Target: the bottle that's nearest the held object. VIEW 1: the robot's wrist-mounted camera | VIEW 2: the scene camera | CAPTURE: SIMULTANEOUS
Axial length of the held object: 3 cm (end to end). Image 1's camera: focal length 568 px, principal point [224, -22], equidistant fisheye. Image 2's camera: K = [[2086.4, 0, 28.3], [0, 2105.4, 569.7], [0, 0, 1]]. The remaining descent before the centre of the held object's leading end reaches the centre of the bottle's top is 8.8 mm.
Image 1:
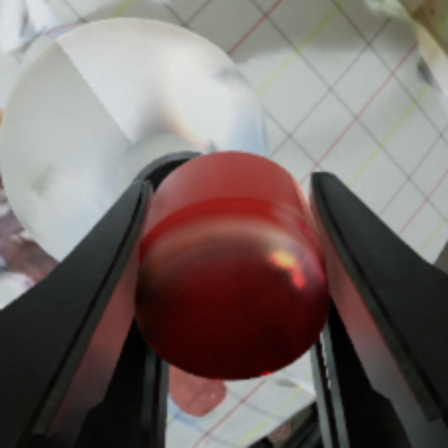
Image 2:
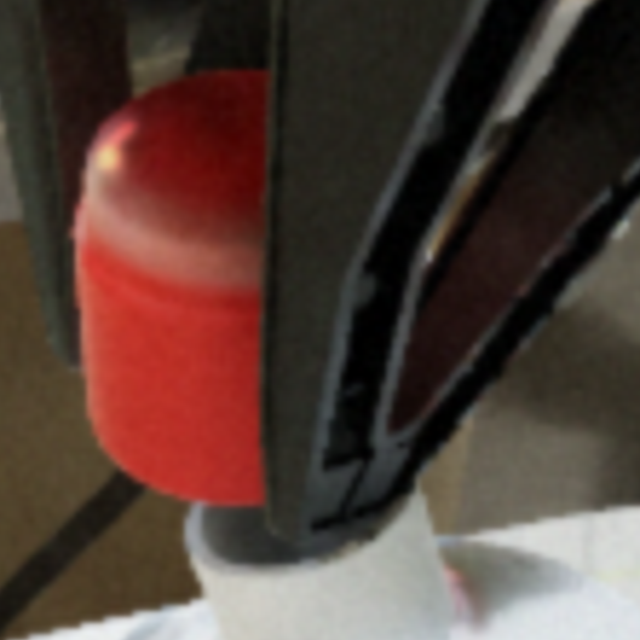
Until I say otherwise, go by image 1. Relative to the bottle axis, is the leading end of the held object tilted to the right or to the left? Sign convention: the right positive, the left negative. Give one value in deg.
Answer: 20

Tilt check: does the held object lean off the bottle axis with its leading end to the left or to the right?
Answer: right
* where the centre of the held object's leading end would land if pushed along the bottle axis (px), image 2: [264, 482]

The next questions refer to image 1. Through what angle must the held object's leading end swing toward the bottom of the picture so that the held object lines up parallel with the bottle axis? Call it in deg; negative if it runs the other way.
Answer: 5

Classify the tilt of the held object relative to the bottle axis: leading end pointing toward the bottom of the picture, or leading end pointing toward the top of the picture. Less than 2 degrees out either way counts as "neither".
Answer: up
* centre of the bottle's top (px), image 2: [297, 503]
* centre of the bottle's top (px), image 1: [183, 207]
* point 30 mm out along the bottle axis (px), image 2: [203, 224]
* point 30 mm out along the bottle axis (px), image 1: [243, 272]
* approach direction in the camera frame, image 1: [-0.34, 0.07, 0.94]
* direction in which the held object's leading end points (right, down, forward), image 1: [0.00, -0.02, 1.00]
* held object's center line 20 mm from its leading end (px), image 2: [236, 238]
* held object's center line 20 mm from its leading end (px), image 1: [231, 280]
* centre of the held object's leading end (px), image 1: [229, 222]
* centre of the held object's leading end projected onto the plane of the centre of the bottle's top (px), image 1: [213, 207]
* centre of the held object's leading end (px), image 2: [238, 406]

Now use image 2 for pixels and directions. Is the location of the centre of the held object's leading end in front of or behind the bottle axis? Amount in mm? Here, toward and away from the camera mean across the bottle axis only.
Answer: 5.4 mm behind

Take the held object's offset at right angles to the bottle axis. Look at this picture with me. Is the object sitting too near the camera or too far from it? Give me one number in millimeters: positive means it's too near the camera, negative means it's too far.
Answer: -5.4 mm

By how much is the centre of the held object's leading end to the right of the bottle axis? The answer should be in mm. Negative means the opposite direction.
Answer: -2.3

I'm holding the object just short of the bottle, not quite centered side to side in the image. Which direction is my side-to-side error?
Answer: Leftward.

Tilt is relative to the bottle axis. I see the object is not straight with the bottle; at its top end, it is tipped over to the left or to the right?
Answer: It is tipped to the right.

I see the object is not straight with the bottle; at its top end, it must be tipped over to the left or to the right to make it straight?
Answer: It must be tipped to the left.
